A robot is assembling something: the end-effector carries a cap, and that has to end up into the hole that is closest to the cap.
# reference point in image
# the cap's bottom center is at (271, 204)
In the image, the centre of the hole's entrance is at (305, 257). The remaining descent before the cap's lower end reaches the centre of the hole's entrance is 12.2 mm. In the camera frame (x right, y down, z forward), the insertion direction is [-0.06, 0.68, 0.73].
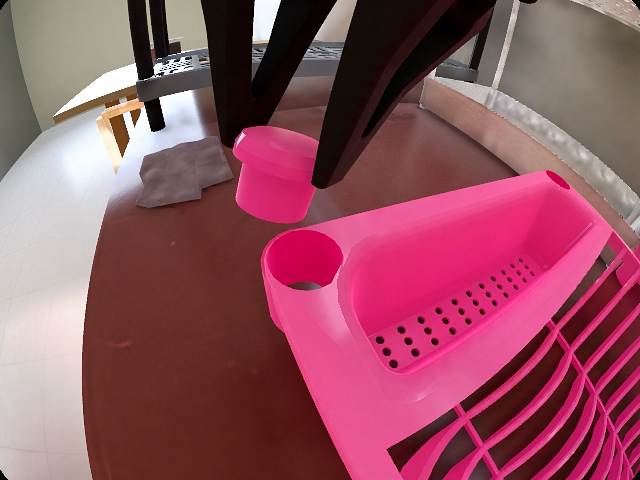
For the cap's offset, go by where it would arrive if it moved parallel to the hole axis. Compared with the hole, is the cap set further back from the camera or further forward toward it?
Further back
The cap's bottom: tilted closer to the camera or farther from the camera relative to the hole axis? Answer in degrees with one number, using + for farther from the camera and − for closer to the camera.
-15.2
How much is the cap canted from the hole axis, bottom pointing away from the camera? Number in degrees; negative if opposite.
-15.2
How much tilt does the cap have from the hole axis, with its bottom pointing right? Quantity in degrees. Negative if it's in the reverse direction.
-17.2
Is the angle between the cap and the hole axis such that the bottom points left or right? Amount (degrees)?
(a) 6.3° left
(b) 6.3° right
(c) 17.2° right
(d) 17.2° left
d
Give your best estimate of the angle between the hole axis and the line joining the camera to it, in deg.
38.9°
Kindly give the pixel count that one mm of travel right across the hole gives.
3.2
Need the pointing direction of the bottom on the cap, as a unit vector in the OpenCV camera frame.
[-0.32, 0.82, 0.47]
